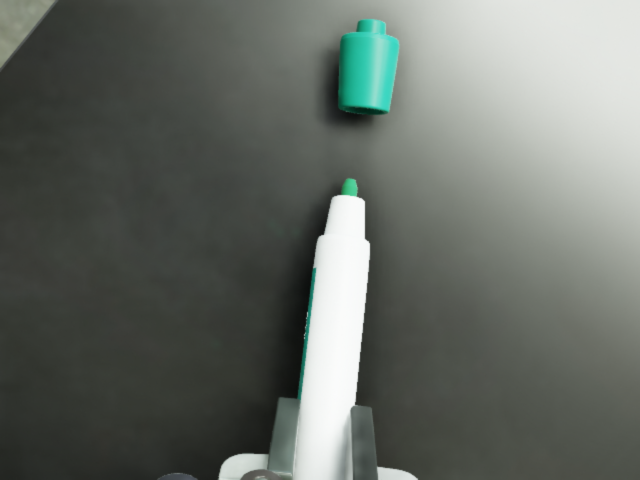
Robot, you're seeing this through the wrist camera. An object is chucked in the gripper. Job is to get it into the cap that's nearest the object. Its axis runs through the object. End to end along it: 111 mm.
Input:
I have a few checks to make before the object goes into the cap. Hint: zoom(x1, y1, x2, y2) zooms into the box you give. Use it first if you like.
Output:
zoom(200, 70, 450, 320)
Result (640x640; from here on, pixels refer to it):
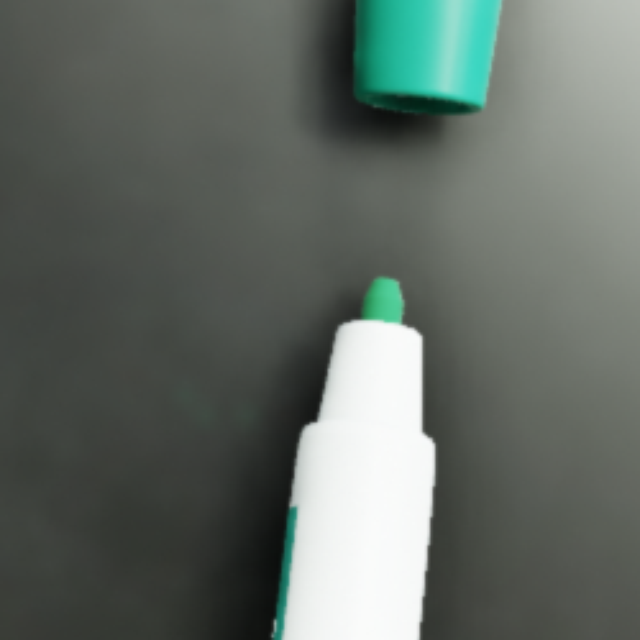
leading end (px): (385,280)
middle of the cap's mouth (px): (418,104)
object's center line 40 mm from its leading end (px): (351,585)
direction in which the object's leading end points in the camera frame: [0.12, -0.97, 0.21]
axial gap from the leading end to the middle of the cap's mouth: 22.6 mm
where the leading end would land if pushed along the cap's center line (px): (406,106)
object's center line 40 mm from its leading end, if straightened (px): (350,584)
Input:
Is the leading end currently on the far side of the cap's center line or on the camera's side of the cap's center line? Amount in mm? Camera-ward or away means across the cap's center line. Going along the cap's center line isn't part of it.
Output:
Unclear from this view: probably between 1.0 mm to the far side and 11.0 mm to the far side. I'd look again from closer, or from another side.
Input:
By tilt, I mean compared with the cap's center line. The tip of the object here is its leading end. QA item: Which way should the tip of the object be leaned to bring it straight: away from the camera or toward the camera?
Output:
The tip should be leaned 15° toward the camera.
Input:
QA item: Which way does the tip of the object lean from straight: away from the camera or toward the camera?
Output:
The tip leans 15° away from the camera.
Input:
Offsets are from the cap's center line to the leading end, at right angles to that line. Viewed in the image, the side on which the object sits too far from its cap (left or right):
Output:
Left
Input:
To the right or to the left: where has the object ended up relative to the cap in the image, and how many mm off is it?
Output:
To the left, 1.6 mm
